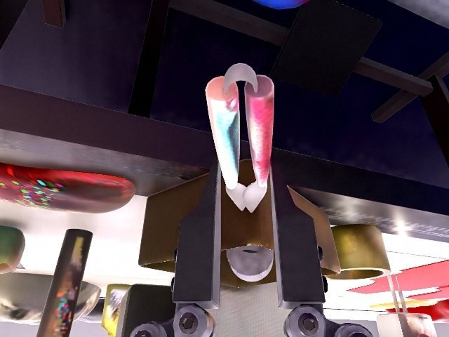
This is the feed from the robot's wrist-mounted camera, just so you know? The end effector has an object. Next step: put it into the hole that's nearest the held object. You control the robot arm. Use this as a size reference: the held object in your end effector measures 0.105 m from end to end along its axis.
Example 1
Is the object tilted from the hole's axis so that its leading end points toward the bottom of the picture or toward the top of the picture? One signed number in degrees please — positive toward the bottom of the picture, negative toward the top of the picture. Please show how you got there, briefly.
Leading end at (246, 211)
50 mm back along its center line: (243, 167)
If it were straight, that would be at (240, 169)
The difference has a component of 1.6 px toward the top of the picture
At about 1.96 px/mm, that's 1.6 / 1.96 = 0.8 mm
Its tail end leans asin(0.8 / 50) = 1° that way, so its leading end points toward the bottom of the picture
So: 1

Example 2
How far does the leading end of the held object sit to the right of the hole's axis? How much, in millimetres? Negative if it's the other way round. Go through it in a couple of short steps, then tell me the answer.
Leading end at (246, 211), hole at (249, 251)
Gap along the axis ≈ 92.1 mm
Pushed straight in, it lands at (252, 251)
Its miss has a component of 2.8 px right
Scale that way ≈ 1.17 px/mm
Offset = 2.8 / 1.17 = 2.4 mm
So: 2.4

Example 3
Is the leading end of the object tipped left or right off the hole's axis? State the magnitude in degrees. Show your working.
Leading end at (246, 211)
50 mm back along its center line: (243, 167)
If it were straight, that would be at (240, 169)
The difference has a component of 2.9 px right
At about 2.26 px/mm, that's 2.9 / 2.26 = 1.3 mm
Its tail end leans asin(1.3 / 50) = 1° that way, so its leading end points left
So: 1° left
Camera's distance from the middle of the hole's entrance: 26.5 cm
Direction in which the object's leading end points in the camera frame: [0.09, 0.51, 0.85]
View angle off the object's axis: 23°
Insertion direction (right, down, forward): [0.12, 0.50, 0.86]
